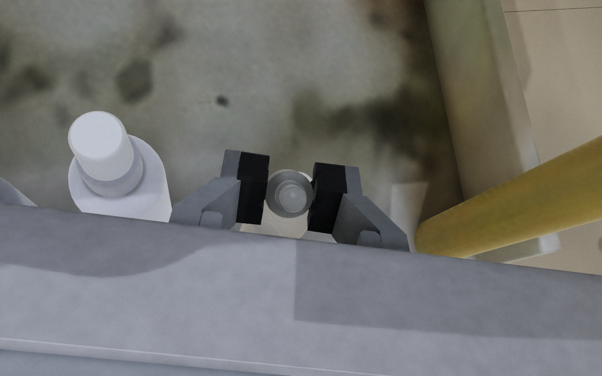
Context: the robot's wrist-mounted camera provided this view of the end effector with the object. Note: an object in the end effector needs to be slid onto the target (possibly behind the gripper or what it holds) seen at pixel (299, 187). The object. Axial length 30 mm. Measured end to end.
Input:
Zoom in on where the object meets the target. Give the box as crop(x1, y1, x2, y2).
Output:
crop(220, 100, 340, 220)
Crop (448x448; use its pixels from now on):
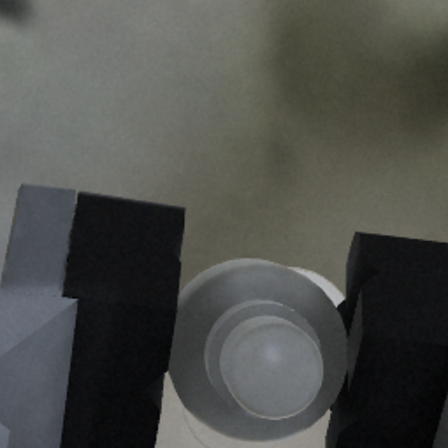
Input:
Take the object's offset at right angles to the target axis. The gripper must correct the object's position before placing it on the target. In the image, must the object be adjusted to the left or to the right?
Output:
To the right
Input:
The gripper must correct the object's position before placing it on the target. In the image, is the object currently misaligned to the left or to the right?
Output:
To the left
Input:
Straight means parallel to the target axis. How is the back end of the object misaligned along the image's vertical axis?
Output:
Tilted down
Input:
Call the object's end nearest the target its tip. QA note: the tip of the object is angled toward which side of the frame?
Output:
Right
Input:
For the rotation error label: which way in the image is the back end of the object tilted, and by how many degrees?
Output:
Left, 4°
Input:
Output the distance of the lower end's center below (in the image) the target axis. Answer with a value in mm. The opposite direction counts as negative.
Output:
2.7
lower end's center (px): [248, 343]
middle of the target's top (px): [294, 325]
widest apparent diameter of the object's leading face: 170 px
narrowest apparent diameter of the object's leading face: 167 px
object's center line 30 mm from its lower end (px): [275, 371]
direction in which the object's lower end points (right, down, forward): [-0.10, -0.07, 0.99]
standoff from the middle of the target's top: 2.7 mm
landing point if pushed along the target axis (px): [243, 350]
